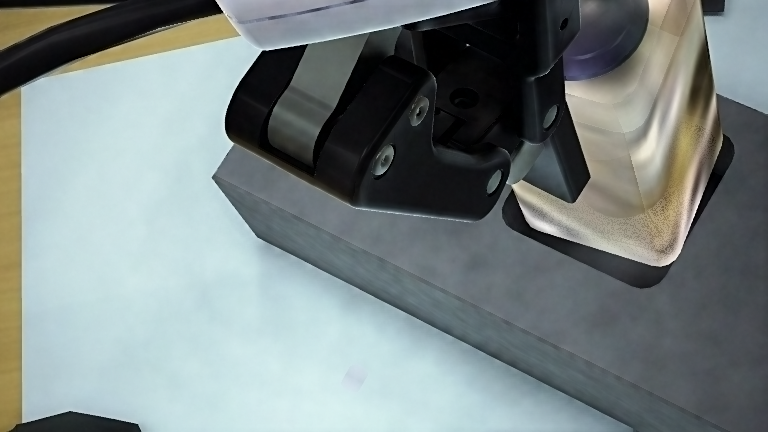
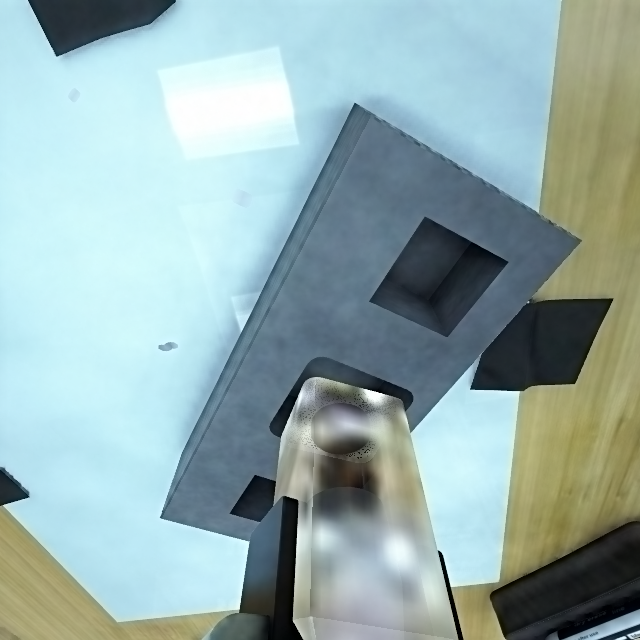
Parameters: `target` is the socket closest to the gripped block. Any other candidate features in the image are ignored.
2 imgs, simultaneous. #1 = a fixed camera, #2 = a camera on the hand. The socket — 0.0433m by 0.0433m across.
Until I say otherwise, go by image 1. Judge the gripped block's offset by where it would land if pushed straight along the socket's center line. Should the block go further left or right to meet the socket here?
left
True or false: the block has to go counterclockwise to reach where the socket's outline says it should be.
False.
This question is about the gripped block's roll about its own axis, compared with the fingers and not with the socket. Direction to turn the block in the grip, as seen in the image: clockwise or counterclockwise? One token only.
clockwise
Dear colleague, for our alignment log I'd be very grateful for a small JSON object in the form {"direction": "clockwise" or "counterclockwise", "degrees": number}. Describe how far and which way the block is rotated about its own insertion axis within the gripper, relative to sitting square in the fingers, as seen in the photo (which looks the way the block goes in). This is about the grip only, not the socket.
{"direction": "counterclockwise", "degrees": 10.6}
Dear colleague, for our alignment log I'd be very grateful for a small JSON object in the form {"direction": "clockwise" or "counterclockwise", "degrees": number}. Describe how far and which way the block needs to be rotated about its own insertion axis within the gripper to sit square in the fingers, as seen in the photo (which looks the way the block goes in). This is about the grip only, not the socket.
{"direction": "clockwise", "degrees": 10.6}
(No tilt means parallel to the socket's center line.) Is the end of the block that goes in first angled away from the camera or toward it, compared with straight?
away
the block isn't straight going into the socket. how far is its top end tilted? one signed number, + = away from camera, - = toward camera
-1.6°
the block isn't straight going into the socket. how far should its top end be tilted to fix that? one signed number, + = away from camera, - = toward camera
+1.6°
